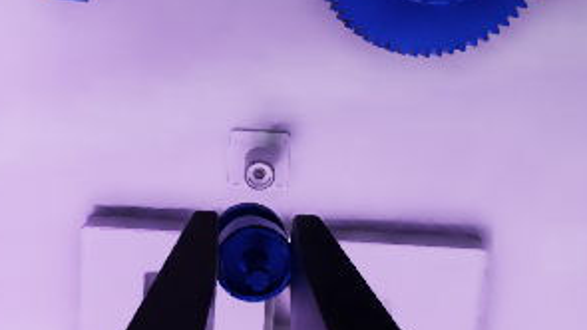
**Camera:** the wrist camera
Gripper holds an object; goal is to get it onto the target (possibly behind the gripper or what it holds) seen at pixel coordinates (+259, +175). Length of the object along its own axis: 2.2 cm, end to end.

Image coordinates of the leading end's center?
x=248, y=238
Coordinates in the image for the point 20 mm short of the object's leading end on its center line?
x=257, y=275
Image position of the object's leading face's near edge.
x=247, y=200
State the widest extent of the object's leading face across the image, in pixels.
76 px
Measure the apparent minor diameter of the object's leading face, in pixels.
73 px
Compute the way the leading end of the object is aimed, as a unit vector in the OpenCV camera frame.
[-0.04, -0.09, 1.00]
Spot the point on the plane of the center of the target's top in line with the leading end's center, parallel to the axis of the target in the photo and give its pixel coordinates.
x=249, y=167
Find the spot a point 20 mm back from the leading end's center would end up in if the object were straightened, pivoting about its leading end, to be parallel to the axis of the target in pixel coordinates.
x=247, y=285
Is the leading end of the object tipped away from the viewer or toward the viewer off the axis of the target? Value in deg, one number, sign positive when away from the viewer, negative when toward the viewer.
5
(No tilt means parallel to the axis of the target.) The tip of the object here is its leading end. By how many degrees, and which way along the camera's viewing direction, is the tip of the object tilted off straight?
5° away from the camera
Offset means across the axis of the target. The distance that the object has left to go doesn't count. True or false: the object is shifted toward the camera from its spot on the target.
True
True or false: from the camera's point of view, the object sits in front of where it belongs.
True
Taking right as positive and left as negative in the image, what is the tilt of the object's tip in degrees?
-5°
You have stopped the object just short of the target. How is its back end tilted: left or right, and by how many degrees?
Right, 5°
